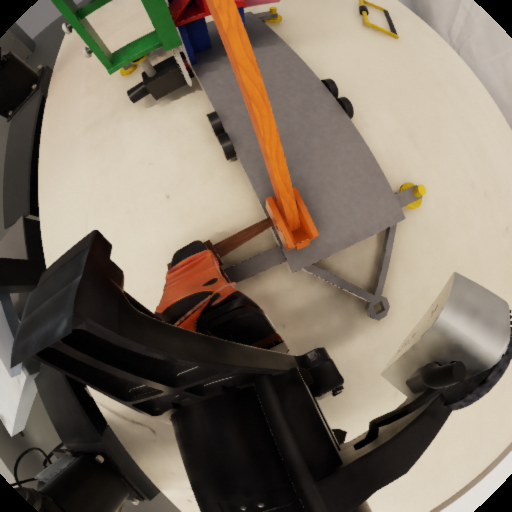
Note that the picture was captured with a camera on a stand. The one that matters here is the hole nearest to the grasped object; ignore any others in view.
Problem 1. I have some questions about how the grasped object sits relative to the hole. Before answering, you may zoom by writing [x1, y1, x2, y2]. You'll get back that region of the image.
[200, 170, 300, 270]
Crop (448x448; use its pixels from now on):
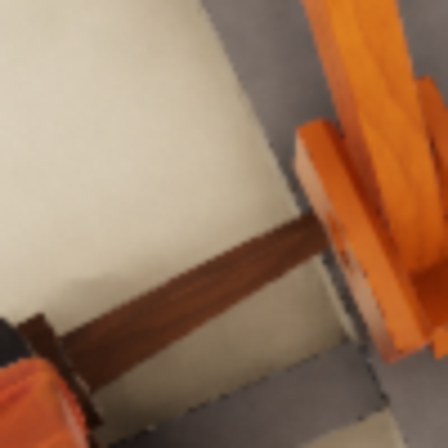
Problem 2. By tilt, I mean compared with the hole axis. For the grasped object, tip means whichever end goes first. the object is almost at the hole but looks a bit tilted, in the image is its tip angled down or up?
its tip is angled up.
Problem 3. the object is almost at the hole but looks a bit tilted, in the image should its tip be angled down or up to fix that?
its tip should be angled down.
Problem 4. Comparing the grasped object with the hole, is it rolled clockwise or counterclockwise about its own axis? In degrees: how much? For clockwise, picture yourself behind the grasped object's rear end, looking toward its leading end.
Hard to tell from this view: somewhere between 4.0 degrees clockwise and 49.0 degrees counterclockwise. A closer look or another angle would help.
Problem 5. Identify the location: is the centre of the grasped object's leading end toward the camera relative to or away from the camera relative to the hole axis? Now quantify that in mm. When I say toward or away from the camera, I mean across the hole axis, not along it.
Can't tell exactly from this view: probably between 11.0 mm toward and 11.0 mm away. I'd look again from closer, or from another side.
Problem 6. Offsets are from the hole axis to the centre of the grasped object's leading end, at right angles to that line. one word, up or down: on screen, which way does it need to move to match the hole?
down
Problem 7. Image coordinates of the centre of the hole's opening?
(339, 240)
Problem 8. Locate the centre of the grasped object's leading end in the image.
(321, 227)
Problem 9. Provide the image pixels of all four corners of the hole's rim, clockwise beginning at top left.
(325, 207), (338, 227), (352, 272), (340, 251)
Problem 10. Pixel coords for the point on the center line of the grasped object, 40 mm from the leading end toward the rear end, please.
(73, 366)
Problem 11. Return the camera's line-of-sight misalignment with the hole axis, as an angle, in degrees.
83.4 degrees
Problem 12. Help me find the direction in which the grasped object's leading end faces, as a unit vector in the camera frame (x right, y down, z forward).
[0.87, -0.49, 0.06]
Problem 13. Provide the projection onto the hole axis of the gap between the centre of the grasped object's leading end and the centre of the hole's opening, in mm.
1.2 mm
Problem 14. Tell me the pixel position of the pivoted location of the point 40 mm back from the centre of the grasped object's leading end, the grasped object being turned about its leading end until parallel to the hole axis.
(66, 345)
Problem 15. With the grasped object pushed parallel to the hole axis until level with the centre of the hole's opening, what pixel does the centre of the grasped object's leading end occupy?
(329, 224)
